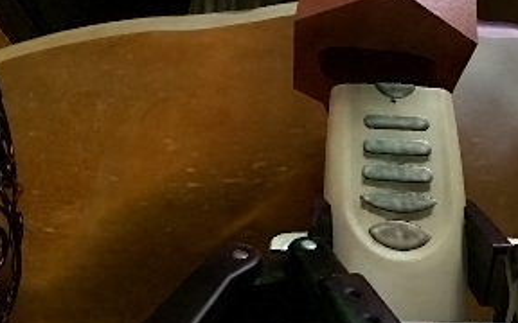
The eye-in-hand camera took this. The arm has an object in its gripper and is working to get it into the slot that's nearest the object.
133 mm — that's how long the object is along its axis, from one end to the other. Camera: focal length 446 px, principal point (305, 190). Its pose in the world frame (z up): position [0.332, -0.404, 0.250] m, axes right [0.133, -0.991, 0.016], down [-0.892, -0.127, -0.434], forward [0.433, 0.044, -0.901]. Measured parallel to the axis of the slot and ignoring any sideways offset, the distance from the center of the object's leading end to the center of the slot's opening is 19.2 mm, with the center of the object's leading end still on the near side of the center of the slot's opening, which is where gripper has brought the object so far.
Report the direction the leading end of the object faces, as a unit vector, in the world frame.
[0.99, 0.09, 0.05]

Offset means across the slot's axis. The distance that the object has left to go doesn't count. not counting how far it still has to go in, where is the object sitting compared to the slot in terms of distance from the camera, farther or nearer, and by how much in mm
nearer, 5.2 mm

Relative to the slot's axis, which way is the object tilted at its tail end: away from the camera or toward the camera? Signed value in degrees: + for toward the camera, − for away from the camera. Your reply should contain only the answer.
-4

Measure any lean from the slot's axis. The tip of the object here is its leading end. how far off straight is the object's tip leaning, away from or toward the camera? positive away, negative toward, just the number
-4°

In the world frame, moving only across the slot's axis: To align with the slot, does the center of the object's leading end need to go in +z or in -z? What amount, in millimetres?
5.9 mm -z

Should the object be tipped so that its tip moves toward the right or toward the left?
Its tip should move toward the right.

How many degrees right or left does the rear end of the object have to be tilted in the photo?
5° left.
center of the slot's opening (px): (376, 69)
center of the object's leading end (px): (388, 97)
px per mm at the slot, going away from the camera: 1.6
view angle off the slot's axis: 48°
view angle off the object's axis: 56°
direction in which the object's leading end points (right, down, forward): [0.04, -0.92, 0.39]
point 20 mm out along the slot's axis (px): (372, 105)
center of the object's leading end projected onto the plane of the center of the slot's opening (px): (390, 61)
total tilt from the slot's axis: 6°
